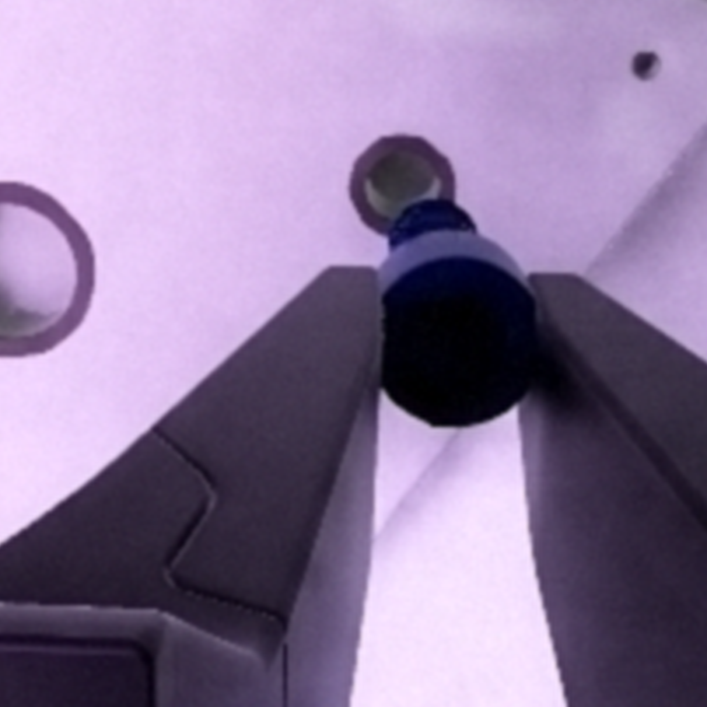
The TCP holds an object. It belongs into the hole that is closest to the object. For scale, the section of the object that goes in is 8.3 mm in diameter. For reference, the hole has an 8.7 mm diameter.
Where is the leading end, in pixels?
[433, 240]

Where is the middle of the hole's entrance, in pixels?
[402, 188]

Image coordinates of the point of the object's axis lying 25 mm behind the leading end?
[453, 329]

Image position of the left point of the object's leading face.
[388, 240]

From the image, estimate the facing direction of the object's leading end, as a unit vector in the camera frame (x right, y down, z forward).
[0.01, -0.10, 1.00]

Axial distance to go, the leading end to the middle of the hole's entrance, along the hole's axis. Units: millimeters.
Hard to tell from nearly end-on: about 25 to 42 mm. A side view would settle it.

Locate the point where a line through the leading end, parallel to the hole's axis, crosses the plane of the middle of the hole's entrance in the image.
[423, 154]

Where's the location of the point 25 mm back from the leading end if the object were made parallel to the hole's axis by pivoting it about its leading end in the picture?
[444, 338]

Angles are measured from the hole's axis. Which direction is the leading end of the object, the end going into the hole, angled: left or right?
left

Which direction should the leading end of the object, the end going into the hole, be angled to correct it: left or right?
right

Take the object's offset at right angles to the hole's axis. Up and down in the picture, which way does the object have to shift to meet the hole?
Down

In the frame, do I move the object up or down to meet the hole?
down
